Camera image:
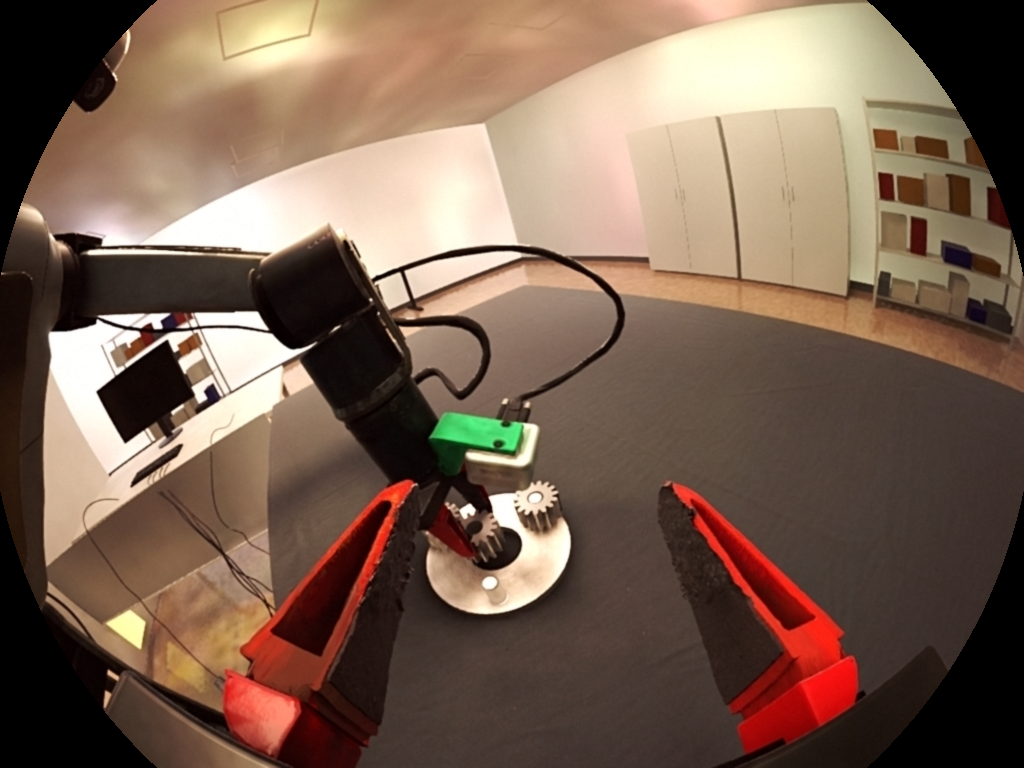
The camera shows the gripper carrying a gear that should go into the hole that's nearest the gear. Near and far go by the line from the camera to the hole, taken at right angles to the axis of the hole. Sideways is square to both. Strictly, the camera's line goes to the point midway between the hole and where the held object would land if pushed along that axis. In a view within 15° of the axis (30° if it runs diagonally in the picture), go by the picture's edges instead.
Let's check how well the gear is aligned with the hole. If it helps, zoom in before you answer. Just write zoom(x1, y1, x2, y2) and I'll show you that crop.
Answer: zoom(430, 500, 550, 620)
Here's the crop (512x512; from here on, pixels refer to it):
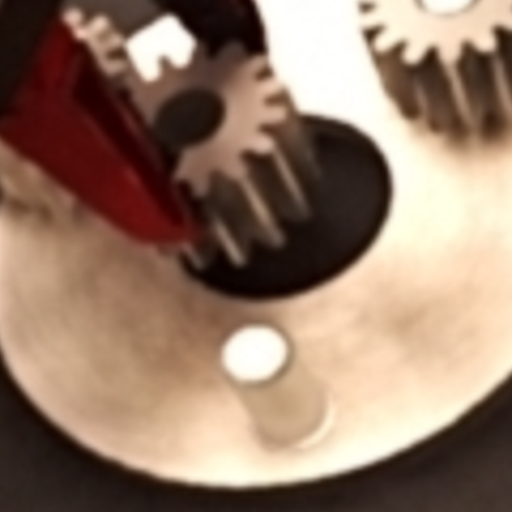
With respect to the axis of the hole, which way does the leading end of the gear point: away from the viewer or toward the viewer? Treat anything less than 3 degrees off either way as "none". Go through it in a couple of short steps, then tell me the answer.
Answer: If it were straight, the gear would be seen about 41° from end-on
It's seen about 40° from end-on
Its top leans 41 - 40 = 1° toward the viewer, so its leading end points away from the viewer
So: none
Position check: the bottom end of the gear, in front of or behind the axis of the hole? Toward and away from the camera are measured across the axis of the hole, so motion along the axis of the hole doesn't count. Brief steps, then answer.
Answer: Leading end at [227, 187], hole at [279, 202]
Gap along the axis ≈ 7.8 mm
Pushed straight in, it lands at [238, 207]
Its miss has a component of 13.3 px away from the viewer
Scale that way ≈ 3.5 px/mm
Offset = 13.3 / 3.5 = 3.8 mm
So: behind
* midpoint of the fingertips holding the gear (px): [209, 154]
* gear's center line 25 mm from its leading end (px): [190, 118]
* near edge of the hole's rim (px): [324, 284]
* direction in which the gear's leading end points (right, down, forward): [0.25, 0.84, 0.47]
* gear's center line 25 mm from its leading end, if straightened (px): [190, 117]
